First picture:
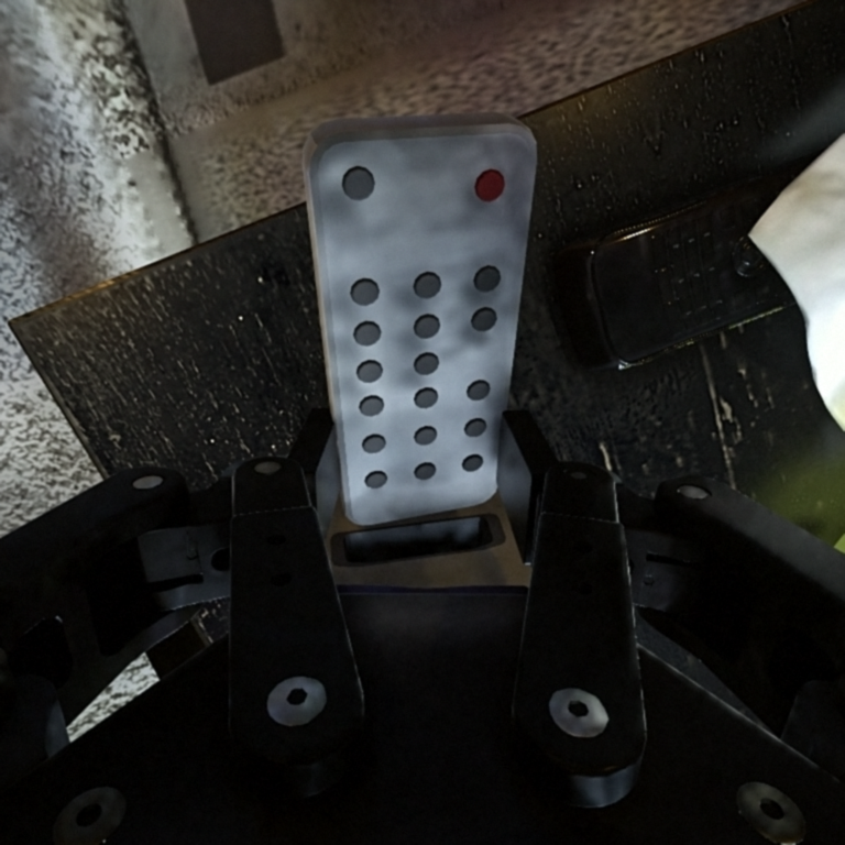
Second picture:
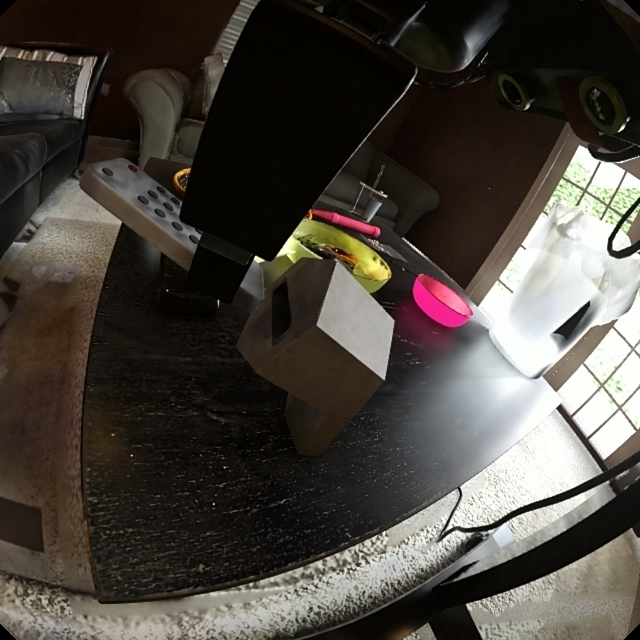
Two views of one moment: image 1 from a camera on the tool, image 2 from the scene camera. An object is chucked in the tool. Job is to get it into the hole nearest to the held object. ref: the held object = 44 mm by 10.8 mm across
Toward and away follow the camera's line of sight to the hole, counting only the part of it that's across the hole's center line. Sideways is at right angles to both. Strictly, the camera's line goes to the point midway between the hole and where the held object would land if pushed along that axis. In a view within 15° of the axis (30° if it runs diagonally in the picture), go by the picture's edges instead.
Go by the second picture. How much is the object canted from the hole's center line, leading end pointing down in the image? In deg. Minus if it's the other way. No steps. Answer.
-1

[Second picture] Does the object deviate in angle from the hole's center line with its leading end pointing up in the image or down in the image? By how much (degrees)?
1° up

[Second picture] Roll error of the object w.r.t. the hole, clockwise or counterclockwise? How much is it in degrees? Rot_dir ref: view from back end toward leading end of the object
5° counterclockwise

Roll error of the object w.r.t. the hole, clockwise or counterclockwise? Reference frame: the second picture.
counterclockwise

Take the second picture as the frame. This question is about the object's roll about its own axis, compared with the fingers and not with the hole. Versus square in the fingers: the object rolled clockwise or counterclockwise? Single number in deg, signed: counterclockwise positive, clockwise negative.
14

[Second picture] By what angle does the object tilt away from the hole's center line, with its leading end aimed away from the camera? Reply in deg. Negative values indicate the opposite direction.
-1

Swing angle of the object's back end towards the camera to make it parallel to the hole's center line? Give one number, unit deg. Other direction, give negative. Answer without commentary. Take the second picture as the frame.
1
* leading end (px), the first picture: x=420, y=505
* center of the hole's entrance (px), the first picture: x=418, y=540
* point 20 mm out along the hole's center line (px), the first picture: x=418, y=494
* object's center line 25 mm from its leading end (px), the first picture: x=420, y=438
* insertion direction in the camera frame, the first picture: [0.00, 0.77, 0.64]
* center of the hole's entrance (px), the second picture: x=280, y=306
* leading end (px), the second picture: x=258, y=289
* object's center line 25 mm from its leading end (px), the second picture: x=219, y=260
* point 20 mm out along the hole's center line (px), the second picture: x=252, y=284
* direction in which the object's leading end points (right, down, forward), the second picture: [0.68, 0.53, 0.51]
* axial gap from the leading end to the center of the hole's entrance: 0.0150 m
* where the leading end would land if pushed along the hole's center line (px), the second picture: x=280, y=306
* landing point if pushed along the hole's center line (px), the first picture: x=420, y=538

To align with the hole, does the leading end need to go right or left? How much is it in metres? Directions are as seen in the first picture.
0.0005 m left

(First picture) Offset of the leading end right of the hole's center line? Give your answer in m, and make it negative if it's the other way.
0.0005

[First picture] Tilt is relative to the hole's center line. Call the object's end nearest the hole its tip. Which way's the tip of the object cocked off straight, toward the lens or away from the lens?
Toward

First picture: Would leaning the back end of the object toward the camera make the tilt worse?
No
